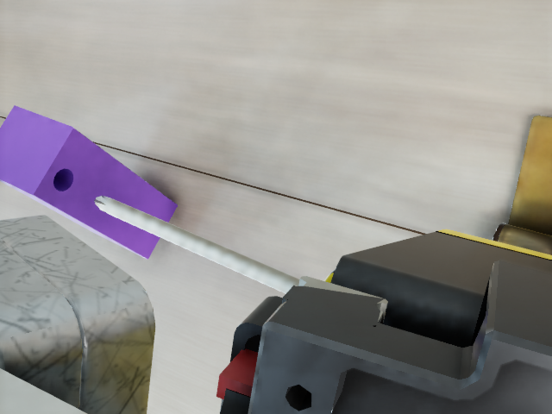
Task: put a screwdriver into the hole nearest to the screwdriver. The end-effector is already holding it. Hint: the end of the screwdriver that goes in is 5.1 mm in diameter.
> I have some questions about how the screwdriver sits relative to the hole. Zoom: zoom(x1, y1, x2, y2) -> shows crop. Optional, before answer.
zoom(30, 130, 180, 280)
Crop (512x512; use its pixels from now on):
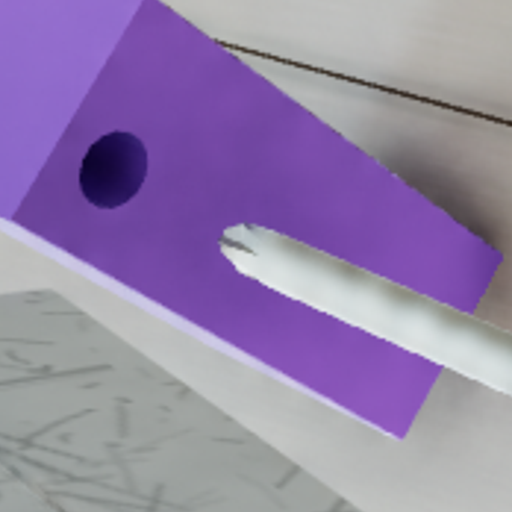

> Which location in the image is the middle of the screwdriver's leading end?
[224, 237]

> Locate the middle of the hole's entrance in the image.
[114, 170]

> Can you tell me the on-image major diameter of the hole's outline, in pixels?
81 px

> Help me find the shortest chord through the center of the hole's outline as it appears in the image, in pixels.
64 px

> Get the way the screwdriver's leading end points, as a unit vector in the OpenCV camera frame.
[-0.81, -0.30, 0.51]

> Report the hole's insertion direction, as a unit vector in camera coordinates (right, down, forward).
[-0.80, -0.30, 0.52]

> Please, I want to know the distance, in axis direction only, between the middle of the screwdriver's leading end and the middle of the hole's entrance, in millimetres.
16.2 mm

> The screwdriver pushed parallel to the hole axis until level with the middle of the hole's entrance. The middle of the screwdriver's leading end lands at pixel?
[121, 191]

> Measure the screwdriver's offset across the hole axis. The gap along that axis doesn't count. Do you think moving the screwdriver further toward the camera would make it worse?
No
